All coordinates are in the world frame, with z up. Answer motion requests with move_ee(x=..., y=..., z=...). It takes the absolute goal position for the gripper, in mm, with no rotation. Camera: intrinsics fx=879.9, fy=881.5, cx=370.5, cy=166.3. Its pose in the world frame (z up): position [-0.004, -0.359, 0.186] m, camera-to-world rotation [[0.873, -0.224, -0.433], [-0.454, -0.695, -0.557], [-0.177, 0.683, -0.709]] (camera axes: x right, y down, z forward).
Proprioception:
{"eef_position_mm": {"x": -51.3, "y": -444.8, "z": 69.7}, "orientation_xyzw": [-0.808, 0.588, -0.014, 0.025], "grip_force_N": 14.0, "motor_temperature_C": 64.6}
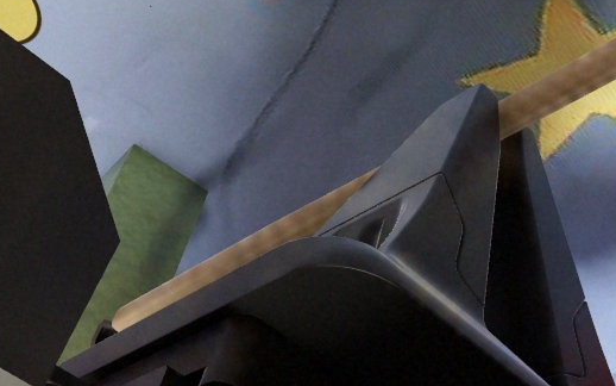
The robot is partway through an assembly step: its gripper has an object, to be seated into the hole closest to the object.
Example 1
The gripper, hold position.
move_ee(x=-51.3, y=-444.8, z=69.7)

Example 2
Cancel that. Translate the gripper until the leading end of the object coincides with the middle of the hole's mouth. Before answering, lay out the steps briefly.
Now at {"x": -51.3, "y": -444.8, "z": 69.7}
Move by {"x": -3.8, "y": -2.7, "z": 3.5}
x: -51.3 - 3.8 = -55.1
y: -444.8 - 2.7 = -447.5
z: 69.7 + 3.5 = 73.2
=> move_ee(x=-55.1, y=-447.5, z=73.2)
